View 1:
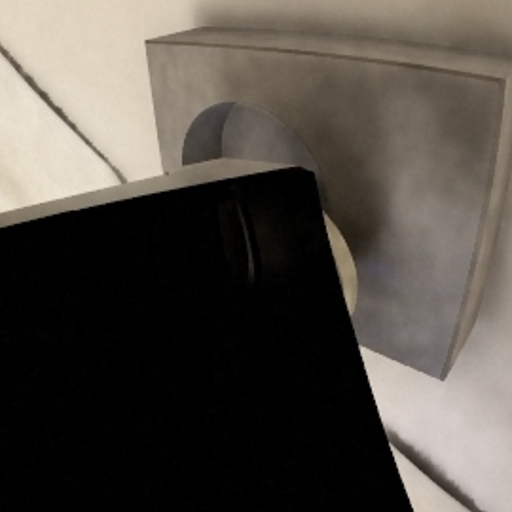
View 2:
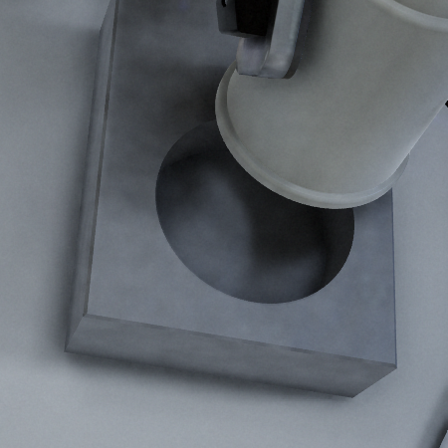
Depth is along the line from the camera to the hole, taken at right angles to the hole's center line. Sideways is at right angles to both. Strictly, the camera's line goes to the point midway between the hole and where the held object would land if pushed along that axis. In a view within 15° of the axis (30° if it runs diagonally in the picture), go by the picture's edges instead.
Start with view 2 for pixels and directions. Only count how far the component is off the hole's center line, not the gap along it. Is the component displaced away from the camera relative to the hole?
Yes

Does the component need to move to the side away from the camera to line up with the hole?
No

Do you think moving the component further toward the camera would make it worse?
No

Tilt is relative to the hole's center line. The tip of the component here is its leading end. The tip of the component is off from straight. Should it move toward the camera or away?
away
